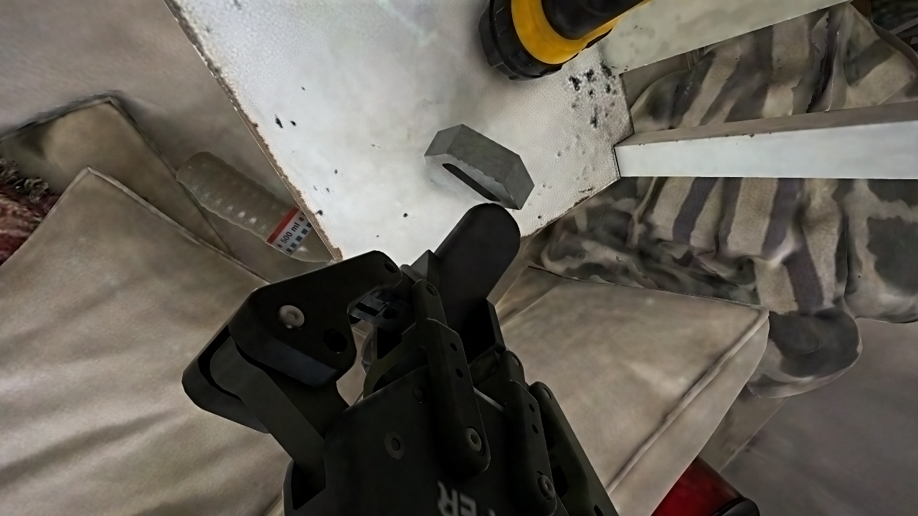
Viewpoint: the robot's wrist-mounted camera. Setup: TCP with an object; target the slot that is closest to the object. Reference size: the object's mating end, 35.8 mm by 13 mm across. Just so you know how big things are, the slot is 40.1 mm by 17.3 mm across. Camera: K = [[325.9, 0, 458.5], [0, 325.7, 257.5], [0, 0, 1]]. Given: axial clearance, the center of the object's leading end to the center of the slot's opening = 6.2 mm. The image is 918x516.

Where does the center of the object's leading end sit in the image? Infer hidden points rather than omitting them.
x=506, y=214
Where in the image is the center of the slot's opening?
x=471, y=183
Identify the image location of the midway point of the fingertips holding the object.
x=448, y=289
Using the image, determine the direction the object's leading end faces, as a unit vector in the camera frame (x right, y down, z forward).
[0.59, -0.76, 0.27]
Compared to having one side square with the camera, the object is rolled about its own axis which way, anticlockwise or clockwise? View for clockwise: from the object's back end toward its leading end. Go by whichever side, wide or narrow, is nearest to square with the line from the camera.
clockwise
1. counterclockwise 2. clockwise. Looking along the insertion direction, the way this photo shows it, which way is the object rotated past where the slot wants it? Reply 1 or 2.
1
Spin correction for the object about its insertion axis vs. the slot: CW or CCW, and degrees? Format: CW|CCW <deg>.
CW 4
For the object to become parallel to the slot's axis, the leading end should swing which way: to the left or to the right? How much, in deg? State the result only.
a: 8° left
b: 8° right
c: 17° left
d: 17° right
a
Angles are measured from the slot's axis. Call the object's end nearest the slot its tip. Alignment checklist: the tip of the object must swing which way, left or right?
left
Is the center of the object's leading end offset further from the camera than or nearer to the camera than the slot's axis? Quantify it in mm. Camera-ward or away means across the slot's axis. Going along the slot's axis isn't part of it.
Can't tell exactly from this view: probably between 7.0 mm nearer and 3.0 mm further. A closer look or another angle would help.
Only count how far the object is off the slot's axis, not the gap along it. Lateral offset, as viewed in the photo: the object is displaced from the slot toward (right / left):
Right
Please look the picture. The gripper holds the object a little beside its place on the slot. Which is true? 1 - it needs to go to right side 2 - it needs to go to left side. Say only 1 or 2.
2
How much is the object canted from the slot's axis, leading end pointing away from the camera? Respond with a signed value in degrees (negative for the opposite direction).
14
